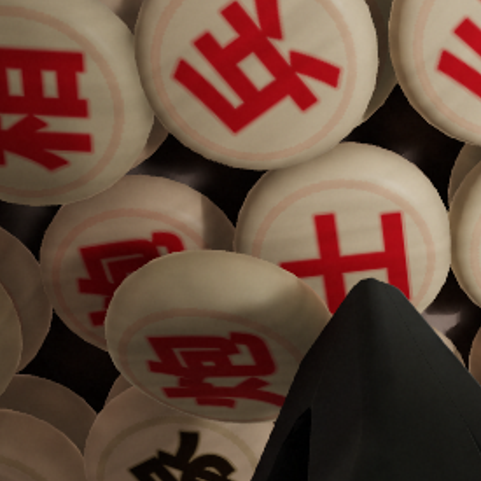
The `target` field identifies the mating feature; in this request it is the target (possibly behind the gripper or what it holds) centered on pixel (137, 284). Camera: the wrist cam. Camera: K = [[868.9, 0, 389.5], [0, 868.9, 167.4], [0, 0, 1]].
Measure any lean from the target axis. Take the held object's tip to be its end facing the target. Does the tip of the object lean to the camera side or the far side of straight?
It leans to the camera side, by 20°.

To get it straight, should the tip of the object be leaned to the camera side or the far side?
Lean it 20° to the far side.

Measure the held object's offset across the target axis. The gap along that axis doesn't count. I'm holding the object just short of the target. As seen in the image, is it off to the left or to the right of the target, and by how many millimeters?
To the right, 12 mm

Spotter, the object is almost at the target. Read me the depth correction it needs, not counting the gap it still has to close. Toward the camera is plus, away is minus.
-7 mm

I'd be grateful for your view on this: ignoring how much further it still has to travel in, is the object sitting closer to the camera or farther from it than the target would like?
closer

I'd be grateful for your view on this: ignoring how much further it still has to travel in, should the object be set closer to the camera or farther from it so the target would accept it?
farther
